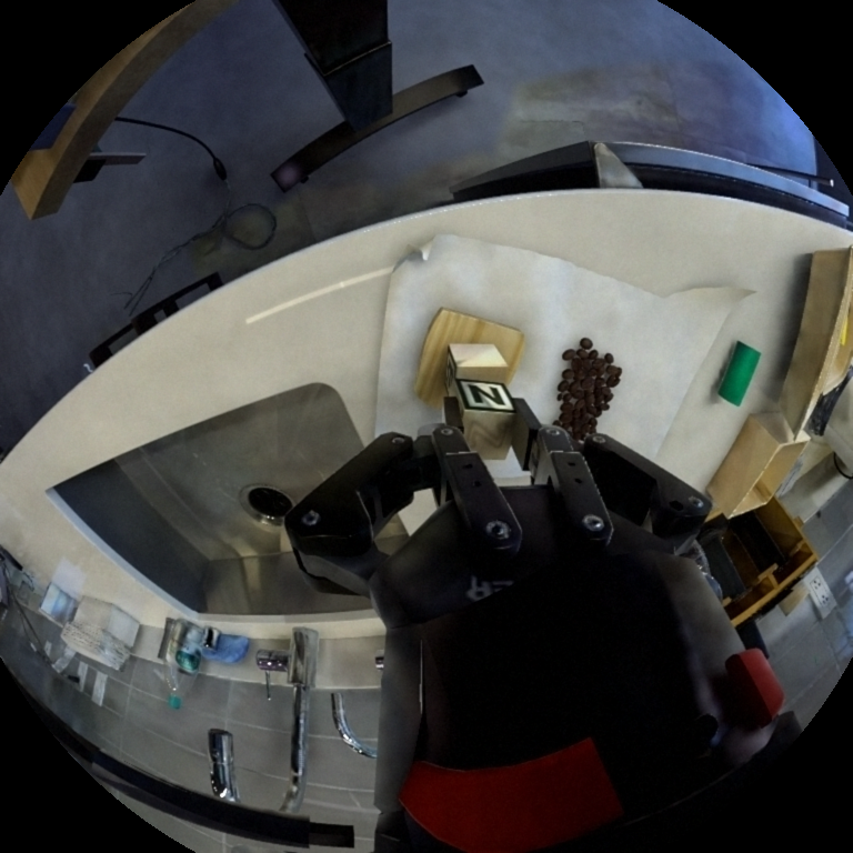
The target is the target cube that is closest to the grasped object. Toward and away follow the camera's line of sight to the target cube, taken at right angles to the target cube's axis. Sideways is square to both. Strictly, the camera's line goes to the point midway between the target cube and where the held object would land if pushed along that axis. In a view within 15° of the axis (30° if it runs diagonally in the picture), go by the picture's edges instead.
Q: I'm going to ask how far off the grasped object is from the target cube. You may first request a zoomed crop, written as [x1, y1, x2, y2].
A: [410, 350, 550, 490]
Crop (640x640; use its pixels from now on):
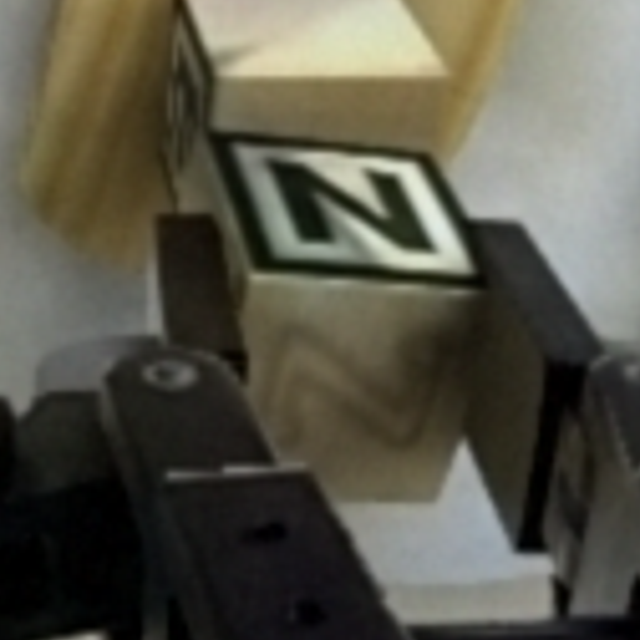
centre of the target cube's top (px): [319, 180]
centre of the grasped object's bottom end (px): [290, 242]
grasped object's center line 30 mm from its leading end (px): [346, 397]
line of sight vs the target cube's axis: 34°
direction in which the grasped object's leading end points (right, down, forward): [-0.09, -0.61, 0.79]
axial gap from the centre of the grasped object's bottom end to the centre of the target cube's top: 4 mm
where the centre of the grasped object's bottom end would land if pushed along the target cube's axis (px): [284, 224]
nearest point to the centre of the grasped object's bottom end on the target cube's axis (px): [326, 196]
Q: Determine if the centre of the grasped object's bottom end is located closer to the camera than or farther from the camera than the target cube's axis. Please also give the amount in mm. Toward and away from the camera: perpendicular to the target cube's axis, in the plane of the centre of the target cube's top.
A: farther, 4 mm
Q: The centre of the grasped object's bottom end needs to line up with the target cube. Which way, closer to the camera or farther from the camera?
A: closer
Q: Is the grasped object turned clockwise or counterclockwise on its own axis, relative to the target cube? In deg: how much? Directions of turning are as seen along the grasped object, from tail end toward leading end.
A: clockwise, 6°
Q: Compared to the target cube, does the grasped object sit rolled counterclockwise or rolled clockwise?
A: clockwise
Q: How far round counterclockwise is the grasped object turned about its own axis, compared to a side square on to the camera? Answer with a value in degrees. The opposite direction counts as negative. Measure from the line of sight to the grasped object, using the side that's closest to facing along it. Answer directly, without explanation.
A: -30
